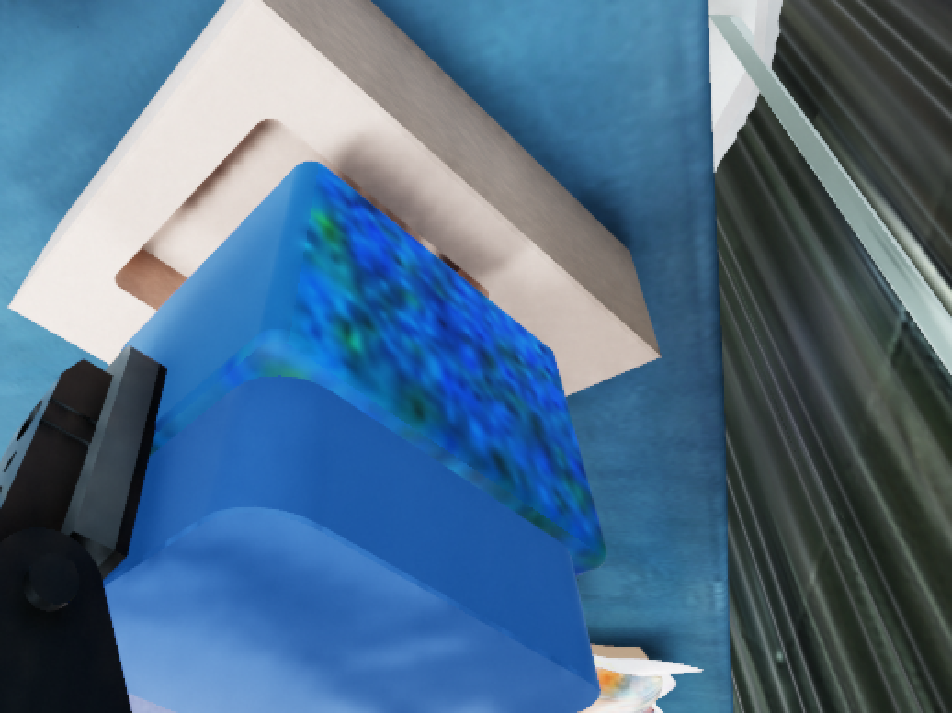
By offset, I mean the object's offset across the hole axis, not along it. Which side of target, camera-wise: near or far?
Near.
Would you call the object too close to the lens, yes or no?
Yes
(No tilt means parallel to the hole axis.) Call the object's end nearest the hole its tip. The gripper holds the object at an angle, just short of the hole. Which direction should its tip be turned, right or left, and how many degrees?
Right, 2 degrees
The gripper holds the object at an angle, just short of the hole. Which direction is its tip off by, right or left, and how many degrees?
Left, 2 degrees
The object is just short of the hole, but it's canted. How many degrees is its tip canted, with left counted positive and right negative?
+2°
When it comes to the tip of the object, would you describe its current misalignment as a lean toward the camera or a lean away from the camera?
Away
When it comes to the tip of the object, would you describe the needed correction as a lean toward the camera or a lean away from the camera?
Toward
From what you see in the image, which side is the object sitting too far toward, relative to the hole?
The right
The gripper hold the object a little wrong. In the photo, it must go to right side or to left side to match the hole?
Left side
